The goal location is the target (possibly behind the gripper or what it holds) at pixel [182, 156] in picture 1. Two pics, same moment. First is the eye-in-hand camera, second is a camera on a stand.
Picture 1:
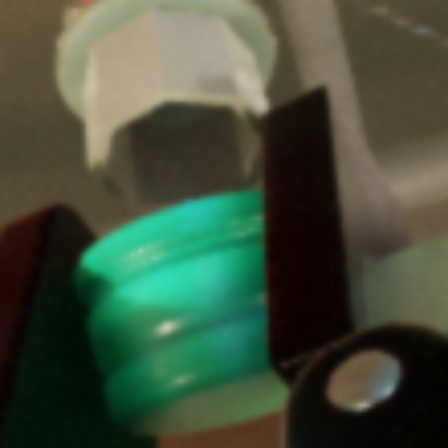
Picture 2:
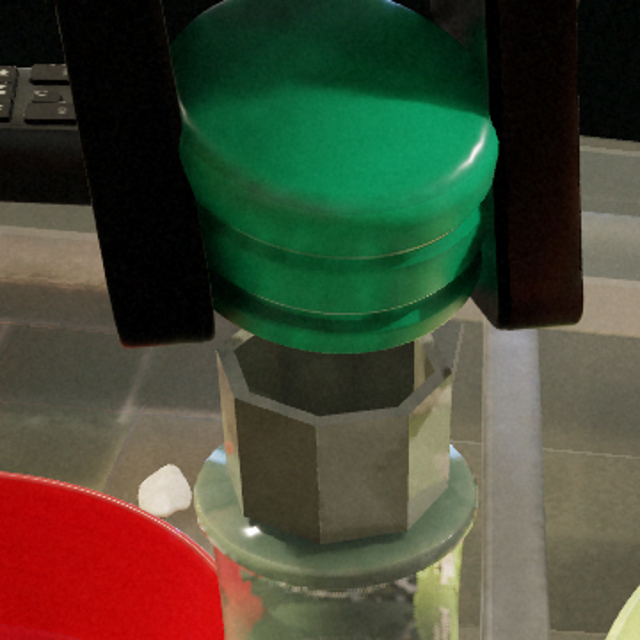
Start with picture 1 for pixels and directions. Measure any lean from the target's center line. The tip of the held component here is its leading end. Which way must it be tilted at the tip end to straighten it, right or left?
right

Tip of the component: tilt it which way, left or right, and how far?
6° to the right

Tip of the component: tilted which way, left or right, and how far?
6° to the left

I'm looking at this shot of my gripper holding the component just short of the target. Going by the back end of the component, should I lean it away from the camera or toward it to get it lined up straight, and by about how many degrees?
Toward the camera, 18°

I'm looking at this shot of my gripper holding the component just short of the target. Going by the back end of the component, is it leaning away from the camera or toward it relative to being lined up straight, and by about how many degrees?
Away from the camera, 18°

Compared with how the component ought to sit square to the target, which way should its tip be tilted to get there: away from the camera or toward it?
Away from the camera
